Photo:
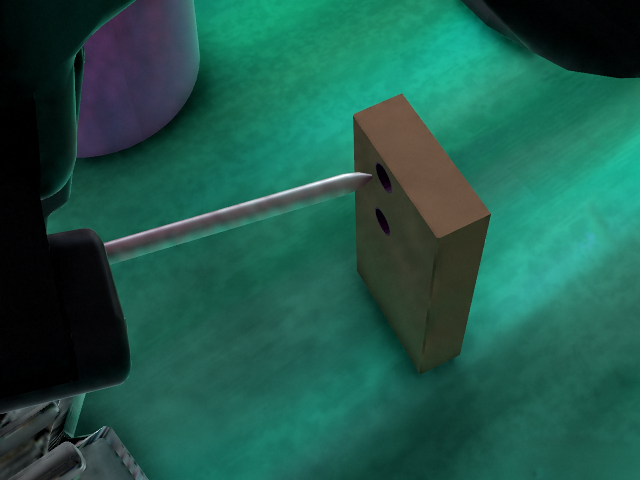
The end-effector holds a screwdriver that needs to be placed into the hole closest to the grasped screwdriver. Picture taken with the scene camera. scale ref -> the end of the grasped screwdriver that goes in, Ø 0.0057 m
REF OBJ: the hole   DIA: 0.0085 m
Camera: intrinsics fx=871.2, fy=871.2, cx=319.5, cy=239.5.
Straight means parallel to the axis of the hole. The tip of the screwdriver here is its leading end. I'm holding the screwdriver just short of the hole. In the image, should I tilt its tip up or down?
Up
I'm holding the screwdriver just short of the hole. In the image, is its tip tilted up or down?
Down
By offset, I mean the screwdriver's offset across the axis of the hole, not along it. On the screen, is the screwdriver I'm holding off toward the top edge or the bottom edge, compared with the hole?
top
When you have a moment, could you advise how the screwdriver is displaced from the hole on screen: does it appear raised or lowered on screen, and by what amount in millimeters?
Raised, 2 mm
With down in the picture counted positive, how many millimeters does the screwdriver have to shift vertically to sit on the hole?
2 mm
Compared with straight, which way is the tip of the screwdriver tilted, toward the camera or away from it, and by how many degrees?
Away from the camera, 4°
